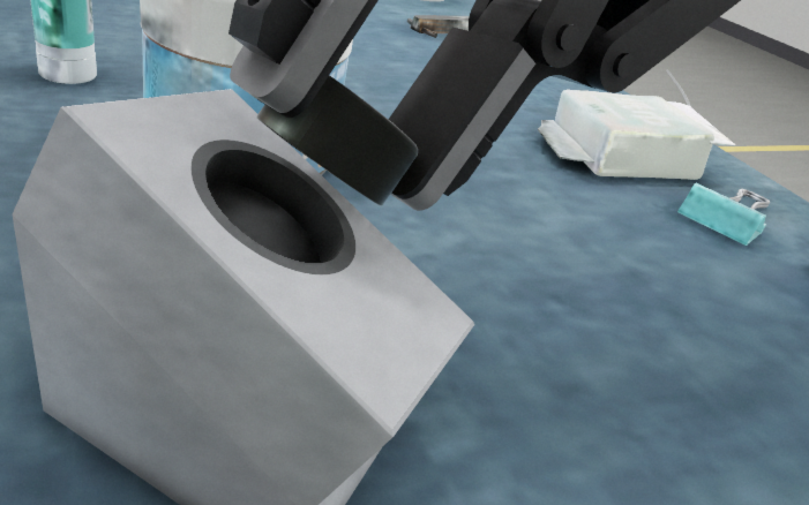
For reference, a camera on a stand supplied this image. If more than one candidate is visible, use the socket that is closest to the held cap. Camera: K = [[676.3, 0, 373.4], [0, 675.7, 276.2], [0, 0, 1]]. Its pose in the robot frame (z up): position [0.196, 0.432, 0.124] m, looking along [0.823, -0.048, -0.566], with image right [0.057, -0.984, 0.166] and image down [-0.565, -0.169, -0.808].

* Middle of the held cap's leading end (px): (317, 166)
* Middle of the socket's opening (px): (278, 204)
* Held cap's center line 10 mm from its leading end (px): (347, 124)
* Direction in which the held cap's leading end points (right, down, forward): [-0.60, 0.80, 0.09]
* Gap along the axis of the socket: 8.8 mm
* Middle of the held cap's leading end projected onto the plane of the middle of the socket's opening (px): (294, 197)
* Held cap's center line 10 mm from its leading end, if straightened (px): (345, 127)
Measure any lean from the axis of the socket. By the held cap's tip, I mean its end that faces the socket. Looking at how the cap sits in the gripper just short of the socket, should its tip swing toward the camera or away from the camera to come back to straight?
Its tip should swing 24° away from the camera.
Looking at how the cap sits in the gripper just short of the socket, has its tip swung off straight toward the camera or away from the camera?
Its tip has swung 24° toward the camera.
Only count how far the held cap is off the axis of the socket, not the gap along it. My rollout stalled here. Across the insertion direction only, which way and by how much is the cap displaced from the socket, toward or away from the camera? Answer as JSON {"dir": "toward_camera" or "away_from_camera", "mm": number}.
{"dir": "away_from_camera", "mm": 6.1}
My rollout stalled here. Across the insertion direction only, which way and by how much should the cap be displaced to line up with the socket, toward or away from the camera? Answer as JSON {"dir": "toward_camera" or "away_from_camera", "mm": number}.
{"dir": "toward_camera", "mm": 6.1}
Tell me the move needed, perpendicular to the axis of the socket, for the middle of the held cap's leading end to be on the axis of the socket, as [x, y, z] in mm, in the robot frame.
[-5.8, 2.3, 1.1]
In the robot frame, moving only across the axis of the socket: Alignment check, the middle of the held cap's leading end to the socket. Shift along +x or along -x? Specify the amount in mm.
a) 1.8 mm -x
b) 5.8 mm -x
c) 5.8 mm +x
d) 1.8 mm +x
b
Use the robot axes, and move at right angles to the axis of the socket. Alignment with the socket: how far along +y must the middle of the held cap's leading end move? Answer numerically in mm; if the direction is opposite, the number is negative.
2.3
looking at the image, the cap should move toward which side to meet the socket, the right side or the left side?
the left side
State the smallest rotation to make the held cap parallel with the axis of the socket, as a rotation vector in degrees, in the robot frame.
[-3, -22, -10]
